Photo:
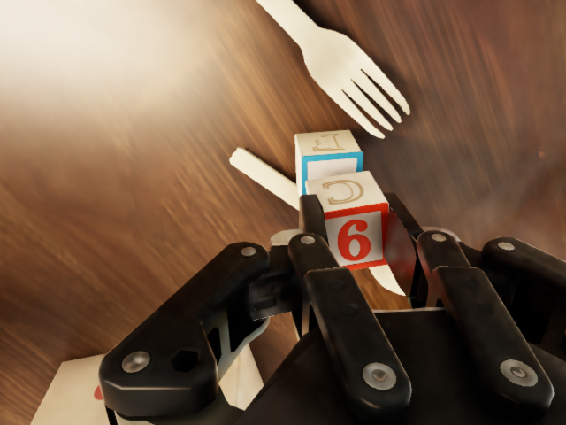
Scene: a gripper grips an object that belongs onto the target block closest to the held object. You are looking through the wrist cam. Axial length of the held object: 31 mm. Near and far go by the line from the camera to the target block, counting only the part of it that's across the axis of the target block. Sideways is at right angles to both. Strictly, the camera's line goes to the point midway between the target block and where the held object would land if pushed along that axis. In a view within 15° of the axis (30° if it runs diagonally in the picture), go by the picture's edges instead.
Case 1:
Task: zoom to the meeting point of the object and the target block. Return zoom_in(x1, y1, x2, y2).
zoom_in(260, 80, 420, 240)
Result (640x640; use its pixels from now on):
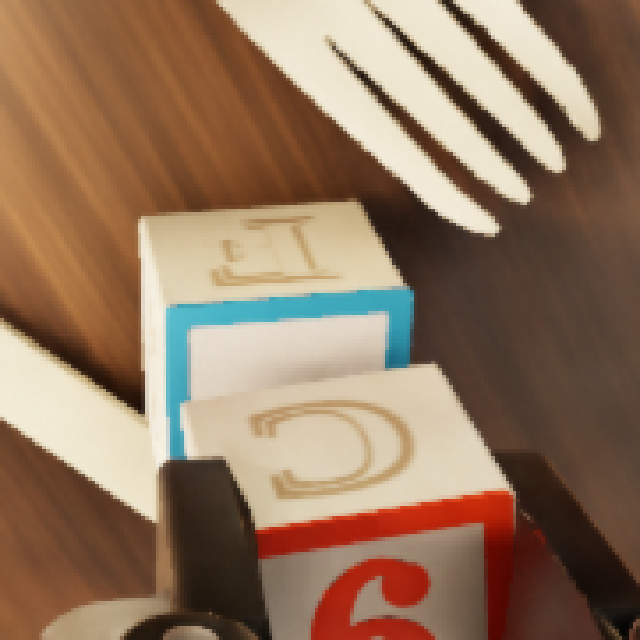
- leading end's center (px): (319, 495)
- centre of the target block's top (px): (286, 409)
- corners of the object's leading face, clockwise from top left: (178, 400), (437, 359), (449, 584), (210, 620)
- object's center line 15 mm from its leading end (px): (340, 564)
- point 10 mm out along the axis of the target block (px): (299, 448)
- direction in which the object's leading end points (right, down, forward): [-0.03, -0.50, 0.86]
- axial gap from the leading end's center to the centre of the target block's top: 10.5 mm
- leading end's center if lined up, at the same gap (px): (299, 450)
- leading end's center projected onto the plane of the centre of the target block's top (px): (304, 453)
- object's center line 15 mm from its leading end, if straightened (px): (342, 563)
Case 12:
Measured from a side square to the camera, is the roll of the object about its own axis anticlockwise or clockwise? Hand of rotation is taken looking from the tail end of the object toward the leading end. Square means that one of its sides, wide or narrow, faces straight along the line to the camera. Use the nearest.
clockwise
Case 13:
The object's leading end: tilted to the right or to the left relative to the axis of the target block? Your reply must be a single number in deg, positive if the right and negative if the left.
1
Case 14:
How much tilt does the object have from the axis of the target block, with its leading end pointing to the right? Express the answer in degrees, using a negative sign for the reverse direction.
1
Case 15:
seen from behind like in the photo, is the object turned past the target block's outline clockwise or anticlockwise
anticlockwise
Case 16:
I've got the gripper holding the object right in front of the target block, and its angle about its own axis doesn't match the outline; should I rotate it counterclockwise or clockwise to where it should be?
Rotate it 5° clockwise.
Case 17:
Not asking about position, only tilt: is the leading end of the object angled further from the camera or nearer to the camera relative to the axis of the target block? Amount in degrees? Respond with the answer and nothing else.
0°
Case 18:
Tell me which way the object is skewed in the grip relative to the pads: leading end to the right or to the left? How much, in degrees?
0°
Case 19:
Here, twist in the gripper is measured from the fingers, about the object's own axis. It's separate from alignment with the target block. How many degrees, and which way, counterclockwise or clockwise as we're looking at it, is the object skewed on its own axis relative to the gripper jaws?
9 degrees counterclockwise
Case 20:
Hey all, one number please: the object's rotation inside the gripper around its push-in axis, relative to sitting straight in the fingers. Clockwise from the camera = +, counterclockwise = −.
-9°
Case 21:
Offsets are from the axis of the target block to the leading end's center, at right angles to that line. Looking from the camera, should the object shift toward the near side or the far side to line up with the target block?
Near side
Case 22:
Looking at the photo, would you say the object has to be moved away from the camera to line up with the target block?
No
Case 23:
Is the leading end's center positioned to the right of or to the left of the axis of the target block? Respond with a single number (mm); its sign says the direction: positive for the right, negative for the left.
0.4
